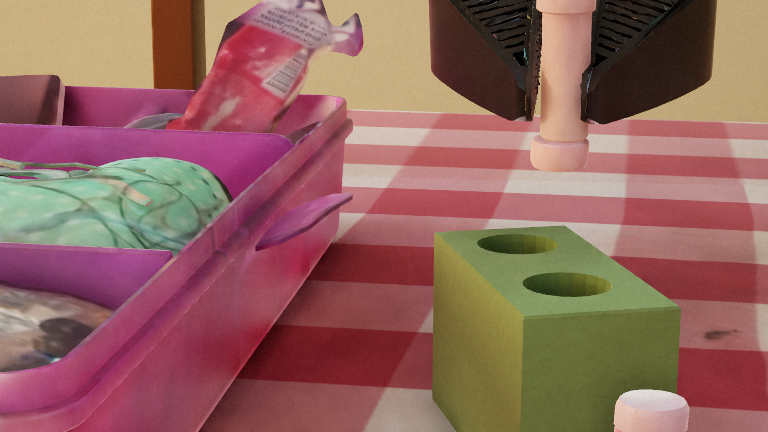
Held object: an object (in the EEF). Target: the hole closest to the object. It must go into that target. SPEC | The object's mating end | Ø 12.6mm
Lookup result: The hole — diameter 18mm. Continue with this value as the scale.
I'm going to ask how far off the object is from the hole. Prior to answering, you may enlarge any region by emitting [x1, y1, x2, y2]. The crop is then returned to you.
[340, 0, 720, 380]
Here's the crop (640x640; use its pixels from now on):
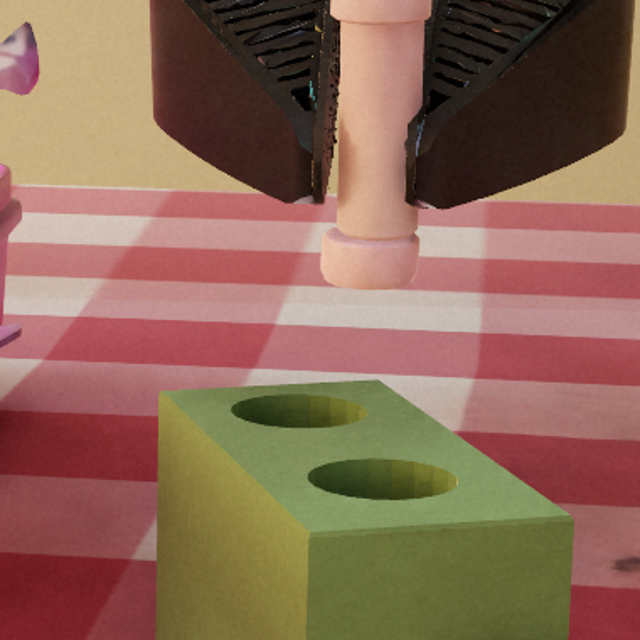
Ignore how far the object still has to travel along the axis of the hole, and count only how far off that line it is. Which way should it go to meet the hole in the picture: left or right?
Left
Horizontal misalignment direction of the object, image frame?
right
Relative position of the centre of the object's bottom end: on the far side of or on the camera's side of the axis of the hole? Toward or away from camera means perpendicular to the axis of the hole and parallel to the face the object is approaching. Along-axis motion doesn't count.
Camera's side
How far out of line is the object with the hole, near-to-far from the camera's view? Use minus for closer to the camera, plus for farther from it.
-4.4 mm
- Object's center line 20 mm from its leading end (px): (374, 126)
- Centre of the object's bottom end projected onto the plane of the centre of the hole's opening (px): (364, 421)
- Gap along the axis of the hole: 19.0 mm
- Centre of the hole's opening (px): (298, 410)
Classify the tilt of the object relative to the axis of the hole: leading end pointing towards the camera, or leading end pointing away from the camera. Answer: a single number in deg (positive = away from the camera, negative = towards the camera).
3
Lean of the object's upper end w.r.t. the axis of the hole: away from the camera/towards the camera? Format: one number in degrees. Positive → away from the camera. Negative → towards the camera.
-3
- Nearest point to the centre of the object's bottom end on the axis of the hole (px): (302, 270)
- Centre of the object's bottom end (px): (368, 278)
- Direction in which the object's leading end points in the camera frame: [0.00, 0.96, 0.29]
